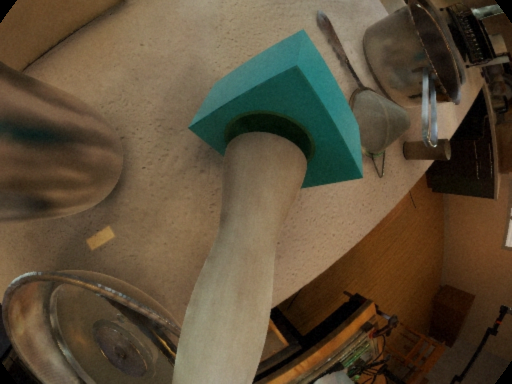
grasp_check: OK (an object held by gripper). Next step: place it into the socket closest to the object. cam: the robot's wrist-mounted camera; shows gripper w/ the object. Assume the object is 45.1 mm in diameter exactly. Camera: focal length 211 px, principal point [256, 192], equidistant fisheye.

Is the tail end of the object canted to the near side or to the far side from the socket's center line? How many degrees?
far side, 1°
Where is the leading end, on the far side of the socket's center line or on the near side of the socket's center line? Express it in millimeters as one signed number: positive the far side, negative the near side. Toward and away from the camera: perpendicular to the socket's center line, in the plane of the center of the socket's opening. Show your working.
Leading end at [266, 156], socket at [268, 145]
Gap along the axis ≈ 4.1 mm
Pushed straight in, it lands at [268, 151]
Its miss has a component of 5.4 px to the far side
Scale that way ≈ 1.11 px/mm
Offset = 5.4 / 1.11 = 4.9 mm
Answer: 4.9
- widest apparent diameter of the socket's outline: 86 px
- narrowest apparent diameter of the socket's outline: 54 px
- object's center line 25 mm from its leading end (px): [256, 196]
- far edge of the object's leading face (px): [262, 175]
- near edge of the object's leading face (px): [273, 131]
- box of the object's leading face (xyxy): [229, 129, 305, 177]
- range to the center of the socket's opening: 11.7 cm
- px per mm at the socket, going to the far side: 1.1
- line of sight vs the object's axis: 55°
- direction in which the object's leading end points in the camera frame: [0.22, -0.87, 0.43]
